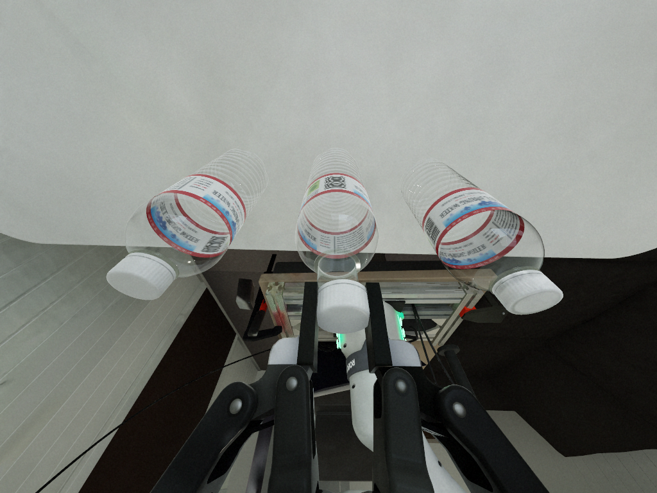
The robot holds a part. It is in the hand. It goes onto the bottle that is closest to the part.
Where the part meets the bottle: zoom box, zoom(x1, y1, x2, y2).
zoom(290, 230, 400, 340)
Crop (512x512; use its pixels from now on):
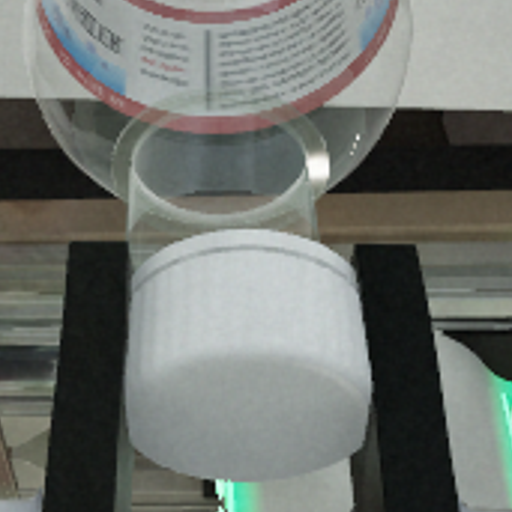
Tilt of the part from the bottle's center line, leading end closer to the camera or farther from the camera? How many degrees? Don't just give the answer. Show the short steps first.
If it were straight, the part would be seen about 55° from end-on
It's seen about 53° from end-on
Its back end leans 55 - 53 = 2° closer to the camera, so its leading end points farther from the camera
Final answer: farther, 2°
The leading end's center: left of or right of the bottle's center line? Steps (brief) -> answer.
Leading end at (243, 308), bottle at (219, 175)
Gap along the axis ≈ 21.7 mm
Pushed straight on, it lands at (238, 174)
Its miss has a component of 18.1 px right
Scale that way ≈ 7.35 px/mm
Offset = 18.1 / 7.35 = 2.5 mm
Final answer: right
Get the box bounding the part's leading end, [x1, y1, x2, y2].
[123, 229, 365, 374]
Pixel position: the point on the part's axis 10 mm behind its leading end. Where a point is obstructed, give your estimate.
(246, 384)
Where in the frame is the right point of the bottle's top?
(330, 172)
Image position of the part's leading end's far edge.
(245, 376)
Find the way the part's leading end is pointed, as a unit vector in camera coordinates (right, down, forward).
[0.02, -0.63, 0.78]
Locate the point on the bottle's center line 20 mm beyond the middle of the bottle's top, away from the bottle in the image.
(222, 297)
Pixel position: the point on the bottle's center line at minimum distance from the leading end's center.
(222, 309)
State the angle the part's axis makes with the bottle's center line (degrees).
1°
